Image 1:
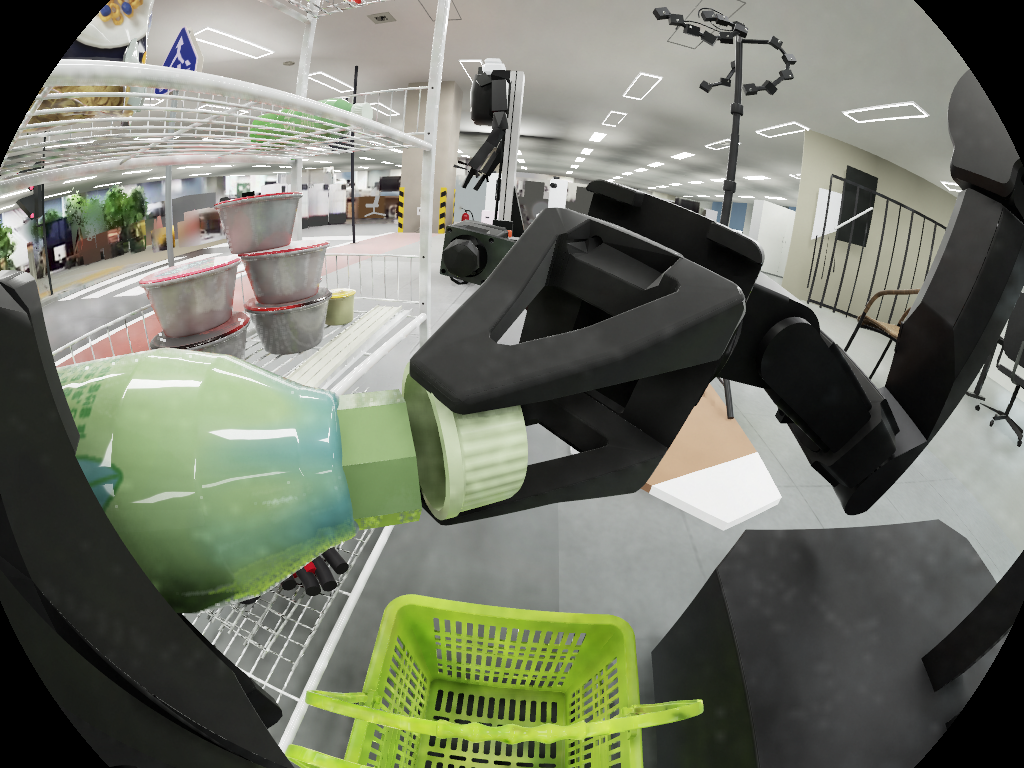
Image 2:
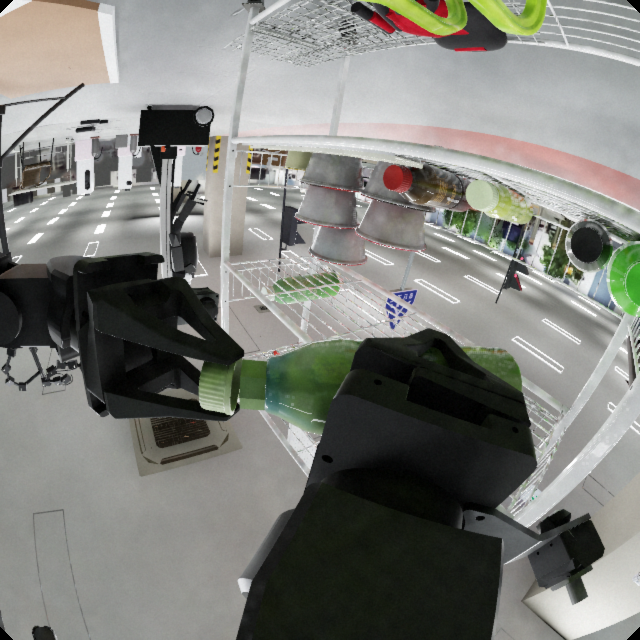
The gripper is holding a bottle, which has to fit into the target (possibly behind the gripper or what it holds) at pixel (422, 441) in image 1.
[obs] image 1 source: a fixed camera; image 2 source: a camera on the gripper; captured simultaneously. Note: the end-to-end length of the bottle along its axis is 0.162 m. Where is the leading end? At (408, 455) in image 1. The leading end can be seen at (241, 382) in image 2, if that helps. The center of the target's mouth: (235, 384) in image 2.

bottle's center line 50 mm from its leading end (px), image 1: (179, 481)
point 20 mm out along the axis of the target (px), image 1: (323, 460)
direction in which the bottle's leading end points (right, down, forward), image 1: [0.92, -0.10, 0.38]
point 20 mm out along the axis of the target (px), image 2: (274, 390)
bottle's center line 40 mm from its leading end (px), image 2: (319, 387)
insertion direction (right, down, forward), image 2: [-0.99, -0.13, -0.08]
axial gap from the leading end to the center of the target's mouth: 3 mm
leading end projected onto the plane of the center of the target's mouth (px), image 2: (235, 381)
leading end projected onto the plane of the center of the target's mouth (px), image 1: (423, 452)
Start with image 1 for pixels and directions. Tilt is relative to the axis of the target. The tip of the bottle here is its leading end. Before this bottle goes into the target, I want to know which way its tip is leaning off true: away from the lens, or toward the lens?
Toward the lens
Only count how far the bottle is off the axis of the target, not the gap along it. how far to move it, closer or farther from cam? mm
closer, 1 mm
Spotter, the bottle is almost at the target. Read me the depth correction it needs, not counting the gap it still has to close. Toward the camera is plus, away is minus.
+1 mm
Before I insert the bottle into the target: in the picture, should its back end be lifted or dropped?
Dropped
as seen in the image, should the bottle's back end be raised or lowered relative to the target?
it should be lowered.
